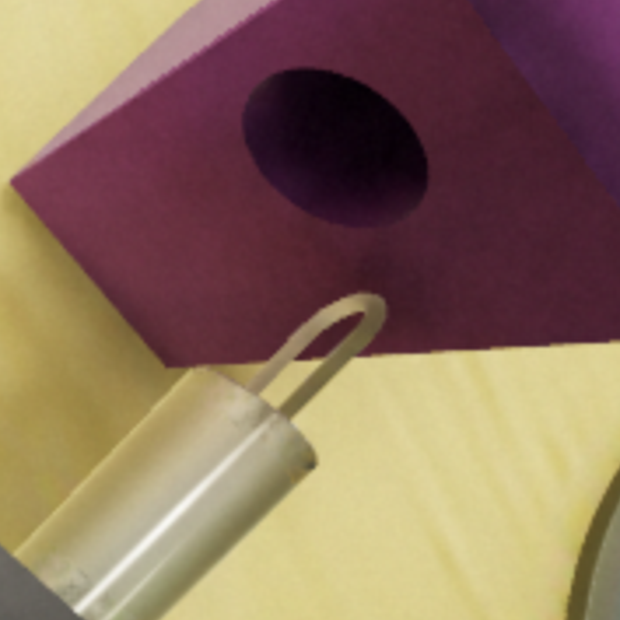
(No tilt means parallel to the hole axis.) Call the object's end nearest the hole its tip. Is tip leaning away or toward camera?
toward

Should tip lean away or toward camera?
away

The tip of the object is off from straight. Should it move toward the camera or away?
away

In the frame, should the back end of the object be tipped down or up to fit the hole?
up

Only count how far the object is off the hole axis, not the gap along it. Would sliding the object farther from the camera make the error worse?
Yes

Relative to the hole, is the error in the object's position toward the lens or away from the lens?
Away from the lens

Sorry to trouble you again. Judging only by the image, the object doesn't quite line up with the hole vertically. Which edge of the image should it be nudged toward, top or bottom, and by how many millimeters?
Top, 14.3 mm

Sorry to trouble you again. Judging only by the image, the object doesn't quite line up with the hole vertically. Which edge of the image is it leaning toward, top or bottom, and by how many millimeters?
Bottom, 14.3 mm
